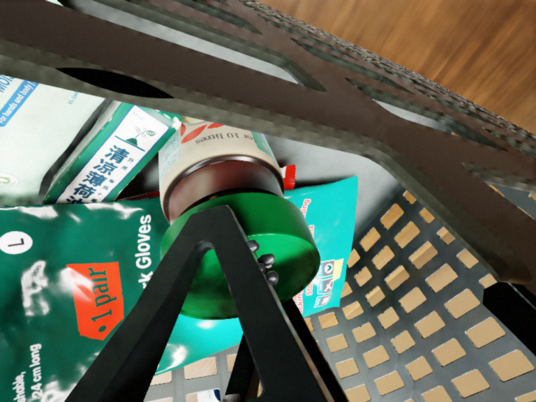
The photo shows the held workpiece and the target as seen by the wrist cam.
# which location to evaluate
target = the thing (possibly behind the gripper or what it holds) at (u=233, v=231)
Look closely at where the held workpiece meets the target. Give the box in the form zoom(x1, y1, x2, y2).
zoom(110, 120, 350, 360)
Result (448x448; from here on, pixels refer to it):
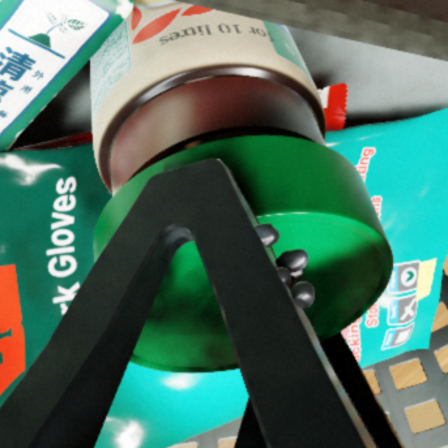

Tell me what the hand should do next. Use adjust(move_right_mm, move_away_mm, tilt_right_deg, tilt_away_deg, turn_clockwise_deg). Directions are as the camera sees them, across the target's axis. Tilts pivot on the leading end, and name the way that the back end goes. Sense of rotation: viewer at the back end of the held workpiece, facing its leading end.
adjust(0.0, 3.5, 1, 0, 0)
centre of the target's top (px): (231, 207)
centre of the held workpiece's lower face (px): (237, 232)
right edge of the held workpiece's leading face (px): (366, 200)
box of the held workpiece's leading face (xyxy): [94, 135, 366, 303]
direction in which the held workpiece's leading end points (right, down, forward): [-0.25, -0.71, 0.66]
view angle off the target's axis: 52.9°
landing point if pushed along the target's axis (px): (229, 199)
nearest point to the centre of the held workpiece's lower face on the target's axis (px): (239, 239)
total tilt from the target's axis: 1.3°
